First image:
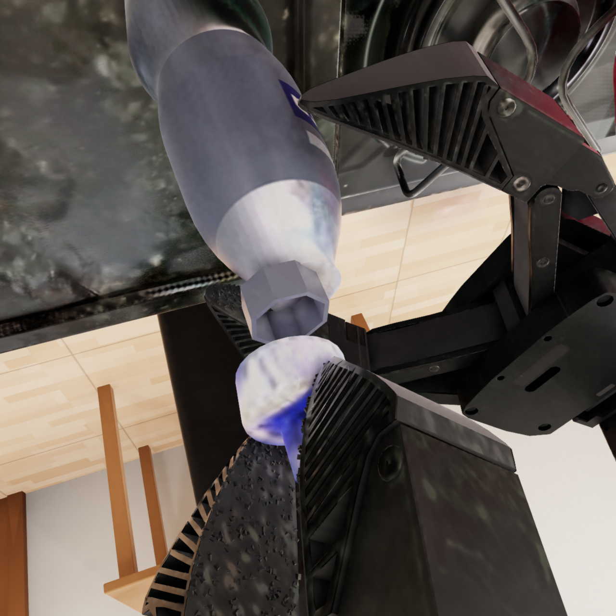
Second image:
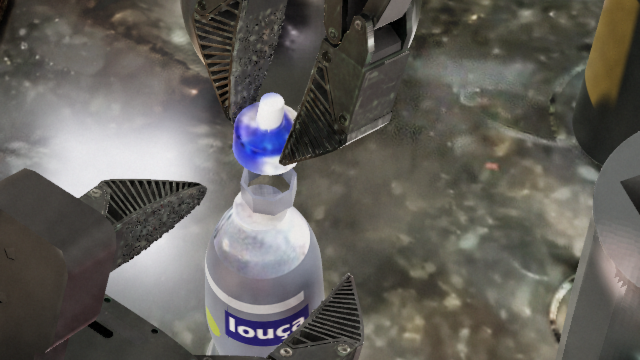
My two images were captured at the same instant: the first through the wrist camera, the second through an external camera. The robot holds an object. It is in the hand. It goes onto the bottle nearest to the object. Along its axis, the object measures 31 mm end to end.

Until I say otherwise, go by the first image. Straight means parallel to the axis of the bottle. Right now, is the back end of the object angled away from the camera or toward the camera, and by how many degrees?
Toward the camera, 5 degrees
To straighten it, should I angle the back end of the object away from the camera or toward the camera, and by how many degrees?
Away from the camera, 5 degrees
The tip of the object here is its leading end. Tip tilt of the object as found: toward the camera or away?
As found, the tip is tilted 5° away from the camera.
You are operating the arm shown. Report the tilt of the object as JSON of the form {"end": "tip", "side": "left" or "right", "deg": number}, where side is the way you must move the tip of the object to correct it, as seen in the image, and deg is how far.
{"end": "tip", "side": "left", "deg": 5}
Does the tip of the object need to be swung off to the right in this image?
No.
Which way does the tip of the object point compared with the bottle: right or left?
Right
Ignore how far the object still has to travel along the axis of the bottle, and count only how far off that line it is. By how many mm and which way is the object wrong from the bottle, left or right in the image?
5.0 mm left
